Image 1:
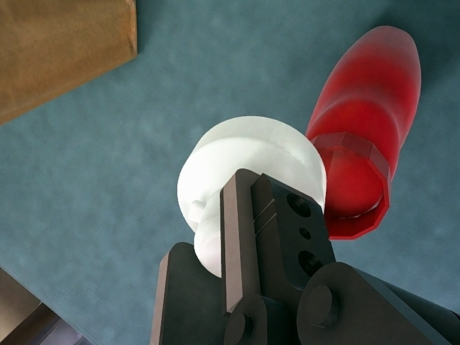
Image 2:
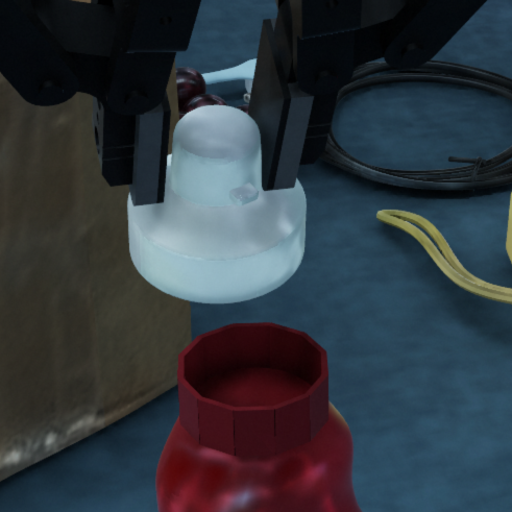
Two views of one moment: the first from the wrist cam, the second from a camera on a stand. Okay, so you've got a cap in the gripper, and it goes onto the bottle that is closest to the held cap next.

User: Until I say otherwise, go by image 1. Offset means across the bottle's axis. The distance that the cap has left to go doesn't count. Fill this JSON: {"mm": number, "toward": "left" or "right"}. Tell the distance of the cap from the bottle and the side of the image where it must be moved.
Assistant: {"mm": 24, "toward": "right"}

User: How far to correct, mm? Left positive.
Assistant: -24 mm

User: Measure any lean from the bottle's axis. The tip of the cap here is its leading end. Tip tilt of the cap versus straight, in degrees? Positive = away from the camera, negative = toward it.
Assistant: -2°

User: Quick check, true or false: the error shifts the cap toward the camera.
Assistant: True

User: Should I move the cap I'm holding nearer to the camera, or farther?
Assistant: I should move it farther.

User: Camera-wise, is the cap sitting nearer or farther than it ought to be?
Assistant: nearer

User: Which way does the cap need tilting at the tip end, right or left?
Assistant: Right
